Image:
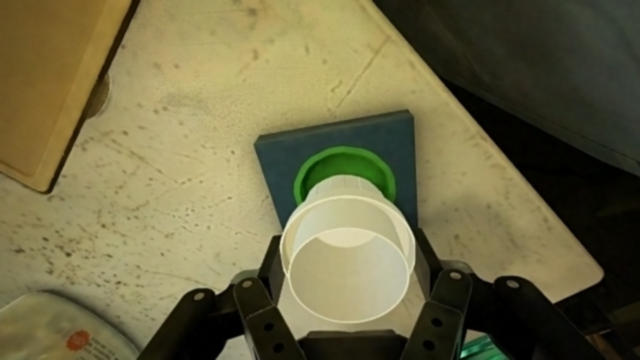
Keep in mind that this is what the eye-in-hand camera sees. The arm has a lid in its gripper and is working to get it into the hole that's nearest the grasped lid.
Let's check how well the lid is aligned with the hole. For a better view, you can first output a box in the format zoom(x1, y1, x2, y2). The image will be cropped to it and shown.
zoom(190, 100, 430, 340)
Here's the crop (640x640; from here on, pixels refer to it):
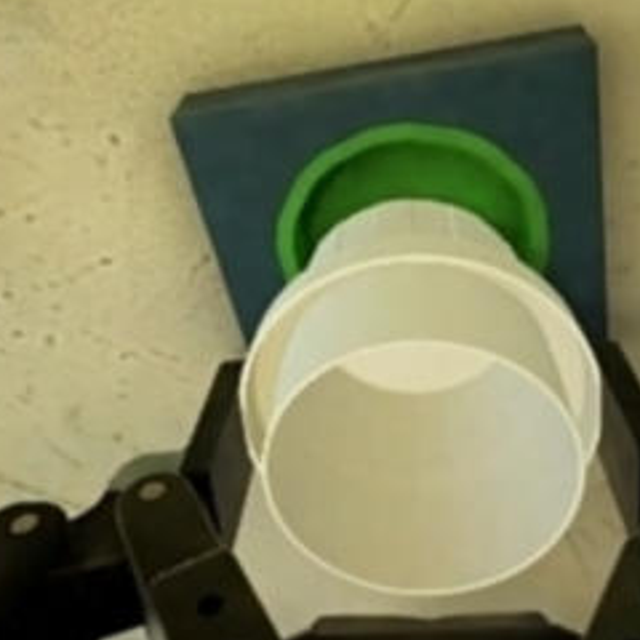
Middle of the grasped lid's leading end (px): (412,300)
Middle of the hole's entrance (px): (411,249)
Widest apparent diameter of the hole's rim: 240 px
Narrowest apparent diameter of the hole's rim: 201 px
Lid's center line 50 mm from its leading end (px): (418,425)
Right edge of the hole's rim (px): (533,244)
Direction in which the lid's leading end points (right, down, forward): [0.06, -0.38, 0.92]
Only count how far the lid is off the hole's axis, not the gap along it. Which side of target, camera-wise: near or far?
Far.
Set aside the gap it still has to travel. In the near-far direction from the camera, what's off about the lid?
It's too far from the camera.
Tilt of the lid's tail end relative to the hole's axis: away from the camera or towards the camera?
Towards
